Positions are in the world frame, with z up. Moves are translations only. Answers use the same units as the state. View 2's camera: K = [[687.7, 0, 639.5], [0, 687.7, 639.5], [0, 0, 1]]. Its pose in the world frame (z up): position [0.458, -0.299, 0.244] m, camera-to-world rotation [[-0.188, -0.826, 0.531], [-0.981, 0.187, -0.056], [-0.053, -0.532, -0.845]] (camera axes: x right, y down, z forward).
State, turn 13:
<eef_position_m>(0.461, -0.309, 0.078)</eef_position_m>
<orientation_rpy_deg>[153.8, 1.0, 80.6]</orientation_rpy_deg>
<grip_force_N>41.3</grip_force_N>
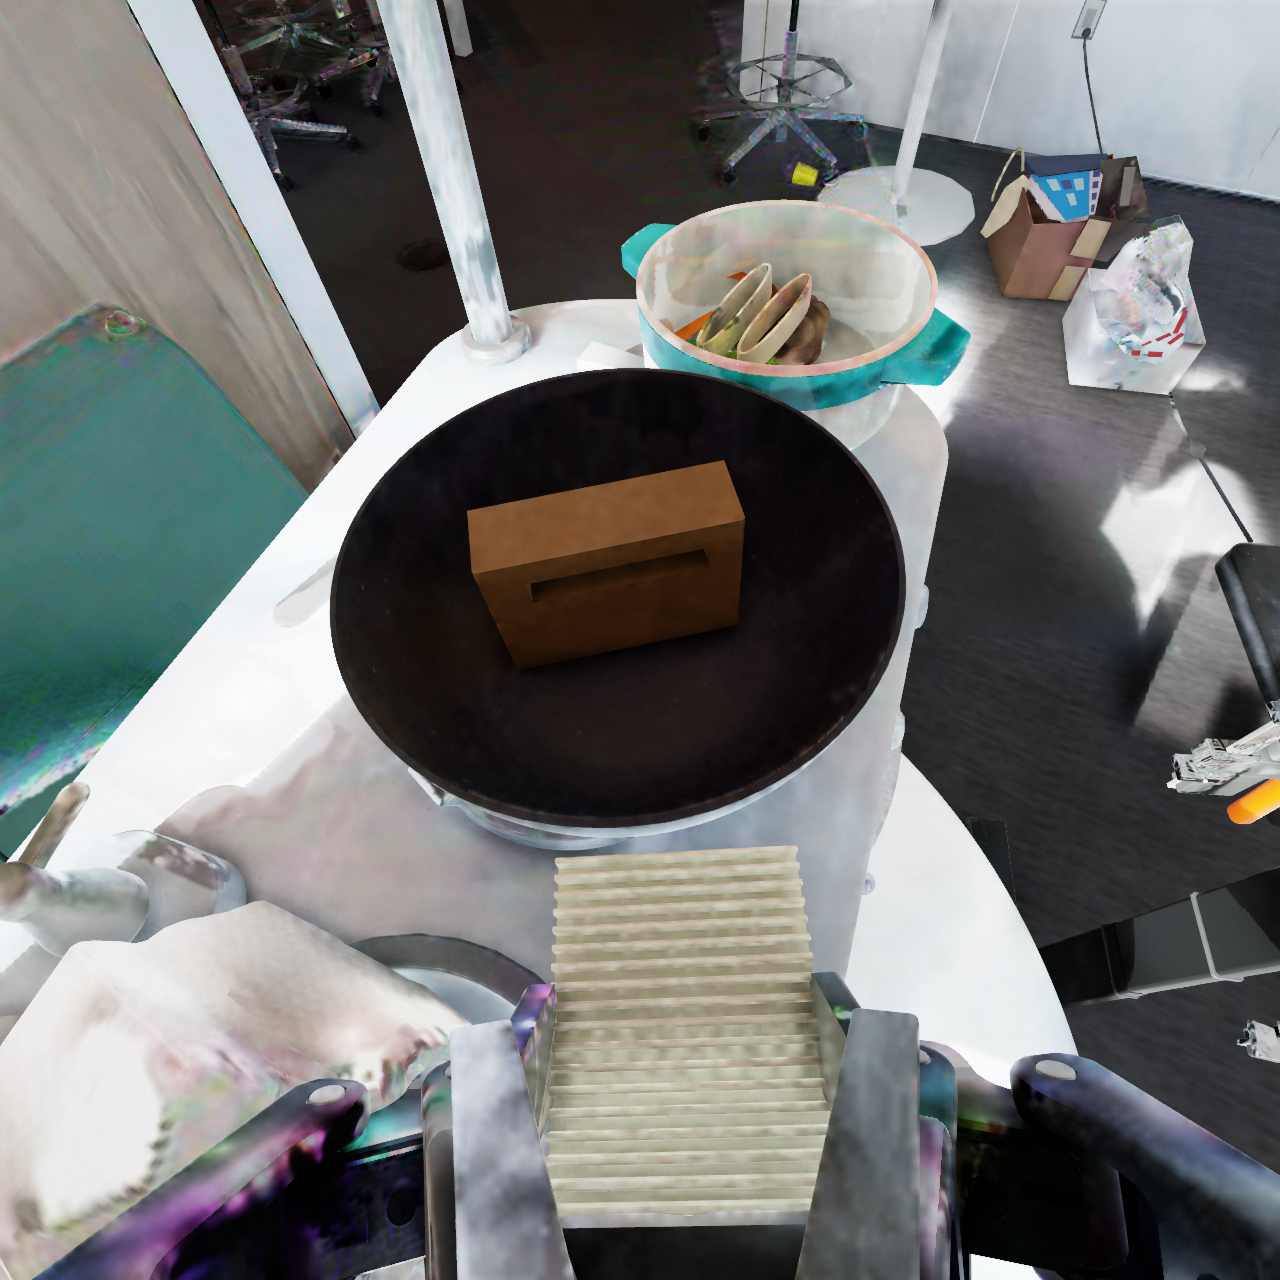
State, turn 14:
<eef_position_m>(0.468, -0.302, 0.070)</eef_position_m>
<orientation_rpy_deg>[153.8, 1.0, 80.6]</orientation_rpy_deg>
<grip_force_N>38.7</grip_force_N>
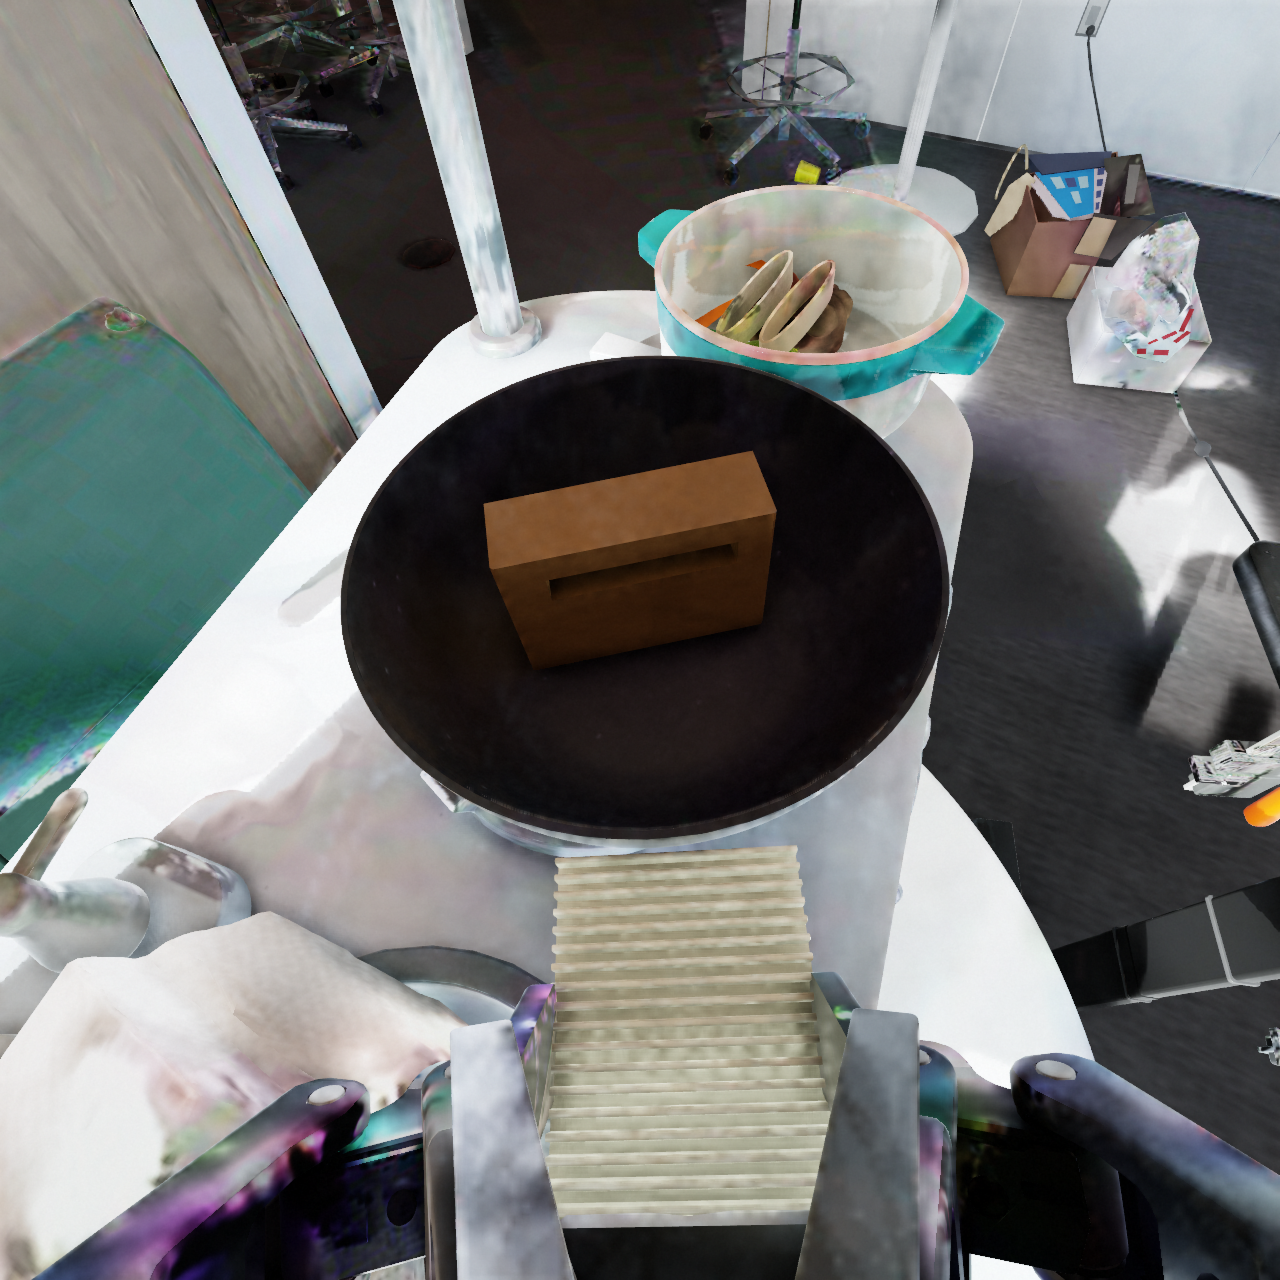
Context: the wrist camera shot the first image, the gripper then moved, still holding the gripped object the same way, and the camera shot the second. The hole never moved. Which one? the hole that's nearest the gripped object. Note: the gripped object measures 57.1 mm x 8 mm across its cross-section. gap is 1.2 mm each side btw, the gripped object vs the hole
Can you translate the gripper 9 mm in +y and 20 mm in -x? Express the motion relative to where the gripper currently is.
(-0.020, 0.009, 0.000)
